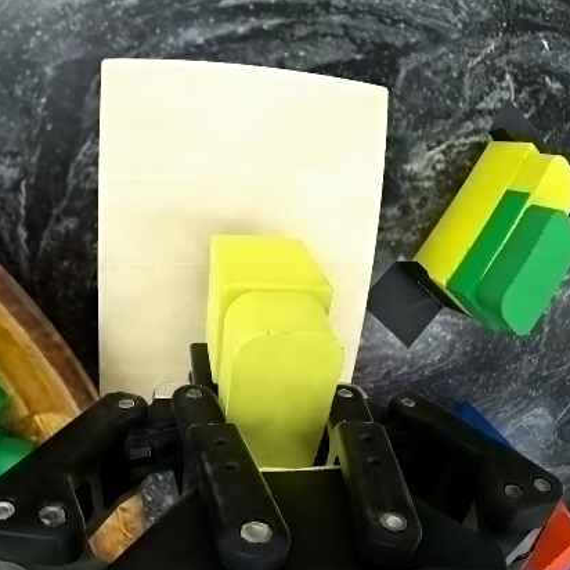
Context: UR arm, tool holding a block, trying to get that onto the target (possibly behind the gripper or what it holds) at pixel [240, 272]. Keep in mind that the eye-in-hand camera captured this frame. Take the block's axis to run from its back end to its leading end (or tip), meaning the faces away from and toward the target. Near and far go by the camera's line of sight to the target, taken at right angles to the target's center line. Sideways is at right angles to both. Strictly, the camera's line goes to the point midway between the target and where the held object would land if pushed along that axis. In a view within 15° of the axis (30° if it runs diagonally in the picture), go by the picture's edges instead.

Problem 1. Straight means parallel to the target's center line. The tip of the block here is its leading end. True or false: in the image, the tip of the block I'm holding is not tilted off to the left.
True
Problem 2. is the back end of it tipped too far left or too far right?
left
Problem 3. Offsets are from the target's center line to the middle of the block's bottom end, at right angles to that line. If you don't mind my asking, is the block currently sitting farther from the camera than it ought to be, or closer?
farther
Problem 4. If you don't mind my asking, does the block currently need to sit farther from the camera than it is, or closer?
closer
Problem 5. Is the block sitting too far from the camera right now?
Yes
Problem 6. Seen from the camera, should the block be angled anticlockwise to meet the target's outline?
No
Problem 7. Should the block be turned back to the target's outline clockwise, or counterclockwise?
clockwise
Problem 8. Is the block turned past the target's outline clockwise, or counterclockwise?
counterclockwise
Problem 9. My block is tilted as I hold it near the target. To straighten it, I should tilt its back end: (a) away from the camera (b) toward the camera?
b
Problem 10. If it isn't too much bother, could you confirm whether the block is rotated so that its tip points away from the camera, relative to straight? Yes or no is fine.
No
